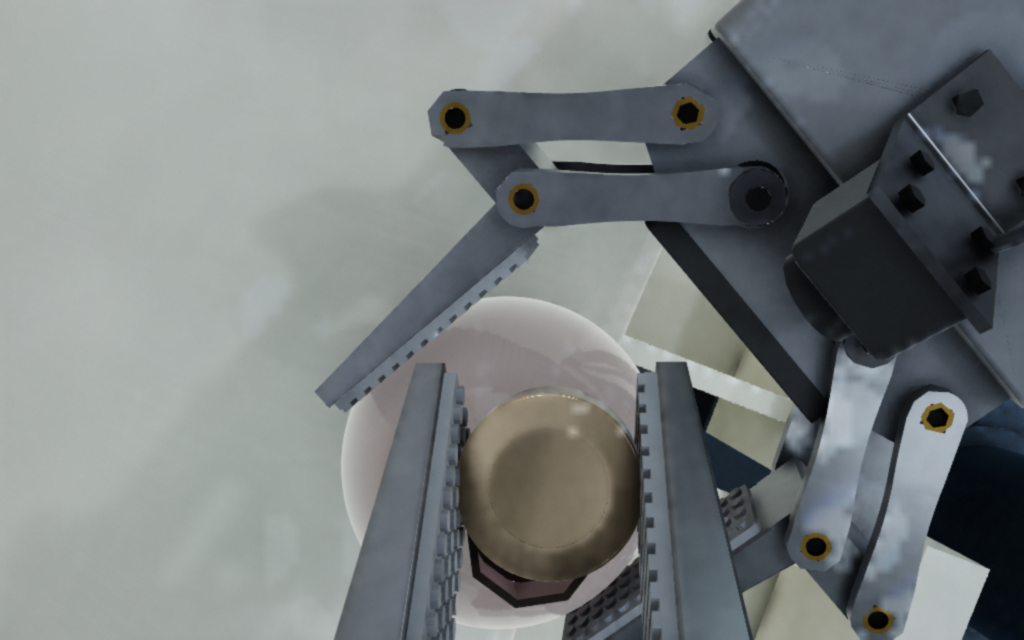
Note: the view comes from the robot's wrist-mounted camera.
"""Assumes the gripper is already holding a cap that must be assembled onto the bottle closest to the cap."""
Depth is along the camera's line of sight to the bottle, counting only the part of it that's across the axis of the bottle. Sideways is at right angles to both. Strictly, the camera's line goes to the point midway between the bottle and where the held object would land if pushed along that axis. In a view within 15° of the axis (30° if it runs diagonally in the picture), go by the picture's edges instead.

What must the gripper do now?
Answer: Tilt the cap's rear end 8 deg right and 6 deg to the far side, pivoting on its leading end. Move the cap 7.7 mm left and 9.9 mm to the far side. Then guide it straight on.
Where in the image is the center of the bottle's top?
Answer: (534, 540)
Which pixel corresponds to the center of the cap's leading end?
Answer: (552, 472)
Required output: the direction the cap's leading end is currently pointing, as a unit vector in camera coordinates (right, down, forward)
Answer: [0.08, 0.00, 1.00]
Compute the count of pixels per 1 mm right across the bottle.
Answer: 5.9
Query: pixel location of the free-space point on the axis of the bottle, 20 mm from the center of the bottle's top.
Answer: (548, 577)
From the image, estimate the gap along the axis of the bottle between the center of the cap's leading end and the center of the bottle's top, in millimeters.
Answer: 2.6 mm
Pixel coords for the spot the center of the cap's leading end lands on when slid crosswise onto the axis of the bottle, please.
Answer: (536, 545)
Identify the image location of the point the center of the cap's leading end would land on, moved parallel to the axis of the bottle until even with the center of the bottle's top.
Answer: (550, 469)
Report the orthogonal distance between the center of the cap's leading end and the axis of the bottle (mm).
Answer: 12.6 mm
